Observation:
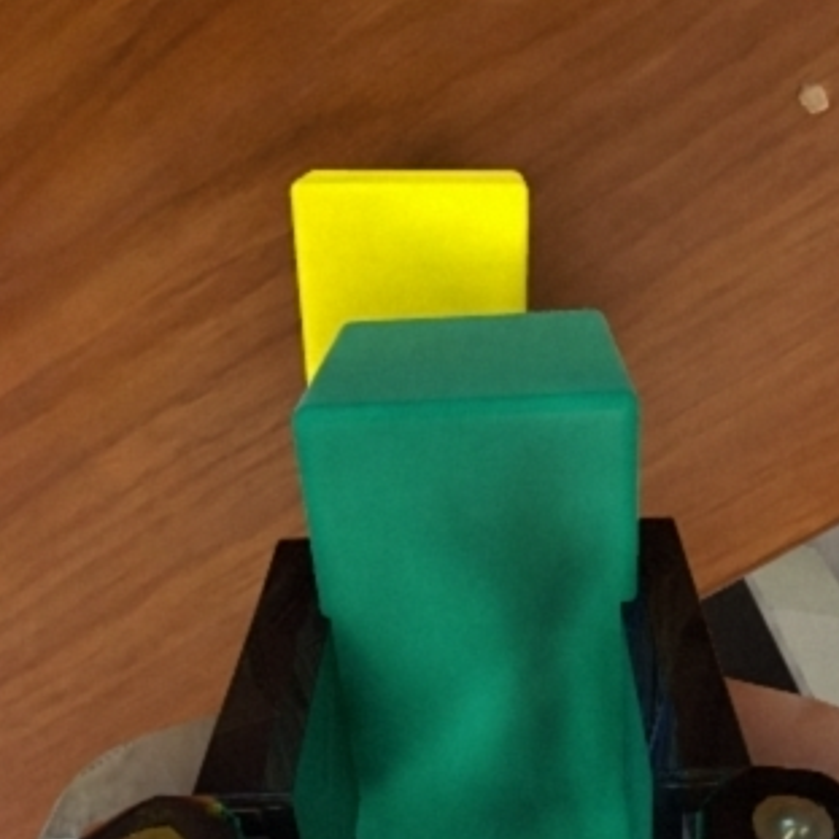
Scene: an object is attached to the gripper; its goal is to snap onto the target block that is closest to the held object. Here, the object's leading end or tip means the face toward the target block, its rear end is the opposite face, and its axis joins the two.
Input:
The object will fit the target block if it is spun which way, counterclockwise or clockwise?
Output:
clockwise
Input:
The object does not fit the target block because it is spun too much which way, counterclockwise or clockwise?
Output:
counterclockwise
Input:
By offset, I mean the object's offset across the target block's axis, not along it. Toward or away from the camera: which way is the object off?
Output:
Toward the camera
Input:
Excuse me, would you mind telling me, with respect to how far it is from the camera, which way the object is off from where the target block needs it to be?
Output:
Too near the camera
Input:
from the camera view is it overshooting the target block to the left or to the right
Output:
to the right
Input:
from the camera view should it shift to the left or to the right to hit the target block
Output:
to the left
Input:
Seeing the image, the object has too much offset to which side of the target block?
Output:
The right
